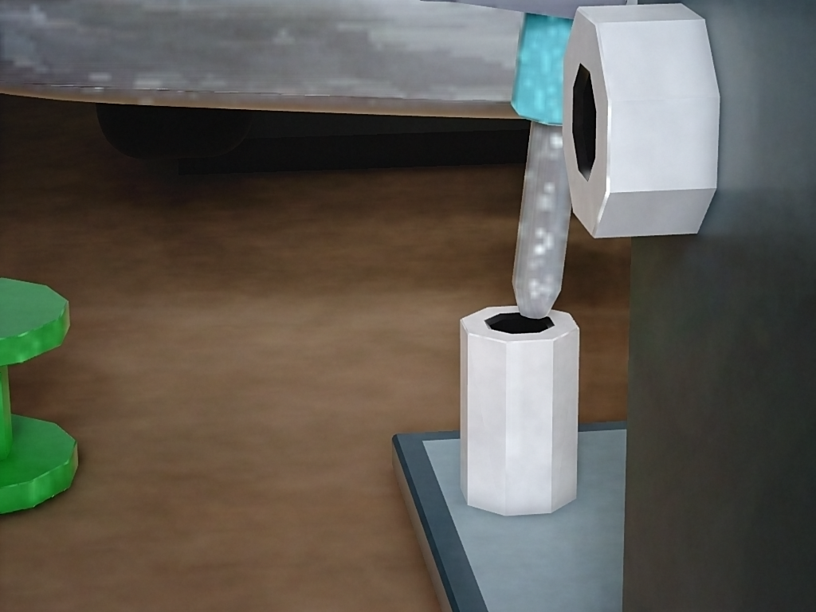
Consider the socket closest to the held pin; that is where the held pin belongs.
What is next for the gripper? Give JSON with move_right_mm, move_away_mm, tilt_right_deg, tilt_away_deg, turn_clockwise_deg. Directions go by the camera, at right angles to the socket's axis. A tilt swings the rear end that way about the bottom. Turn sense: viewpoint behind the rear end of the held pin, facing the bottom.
{"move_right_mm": -2.6, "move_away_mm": 0.0, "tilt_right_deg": -6, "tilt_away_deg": 0, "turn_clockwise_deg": 0}
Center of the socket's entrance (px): (519, 322)
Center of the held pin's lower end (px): (532, 315)
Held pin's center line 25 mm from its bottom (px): (547, 192)
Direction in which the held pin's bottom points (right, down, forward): [-0.10, 0.94, 0.31]
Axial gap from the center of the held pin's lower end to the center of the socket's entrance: 2 mm
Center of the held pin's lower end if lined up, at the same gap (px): (519, 314)
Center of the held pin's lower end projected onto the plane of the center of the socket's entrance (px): (532, 323)
